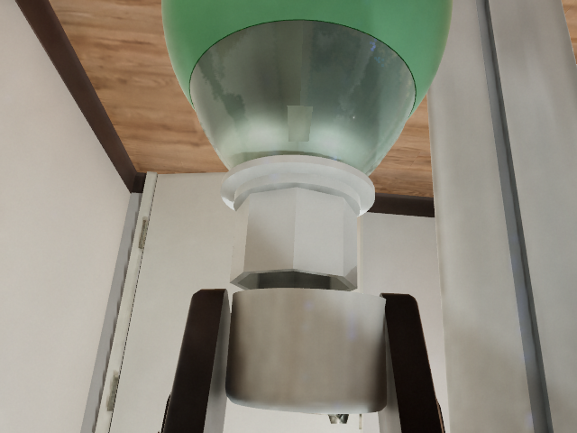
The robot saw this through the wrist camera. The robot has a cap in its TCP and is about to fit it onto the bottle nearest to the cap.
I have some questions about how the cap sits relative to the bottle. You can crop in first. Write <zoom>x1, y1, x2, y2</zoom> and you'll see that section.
<zoom>210, 183, 460, 433</zoom>
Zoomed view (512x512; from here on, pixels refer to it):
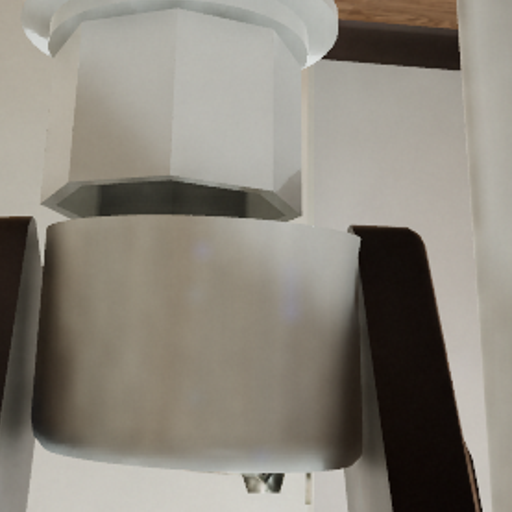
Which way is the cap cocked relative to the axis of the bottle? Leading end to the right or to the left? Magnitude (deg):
Left, 0.7°
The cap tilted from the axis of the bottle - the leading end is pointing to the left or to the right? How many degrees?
Left, 0.7°
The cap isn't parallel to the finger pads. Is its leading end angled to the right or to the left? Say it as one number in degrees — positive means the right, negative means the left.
1.3
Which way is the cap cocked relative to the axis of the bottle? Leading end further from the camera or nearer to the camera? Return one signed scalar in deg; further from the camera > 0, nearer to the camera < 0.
-4.9
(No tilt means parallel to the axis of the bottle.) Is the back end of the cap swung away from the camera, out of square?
Yes
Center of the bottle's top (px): [171, 211]
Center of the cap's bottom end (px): [203, 238]
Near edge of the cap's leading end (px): [208, 216]
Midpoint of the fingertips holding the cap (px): [199, 279]
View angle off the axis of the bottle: 76.7°
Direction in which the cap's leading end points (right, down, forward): [0.05, -0.95, 0.29]
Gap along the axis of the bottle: 2 mm
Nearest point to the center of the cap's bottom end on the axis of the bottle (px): [169, 232]
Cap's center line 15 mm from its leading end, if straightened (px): [196, 405]
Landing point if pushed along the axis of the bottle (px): [204, 218]
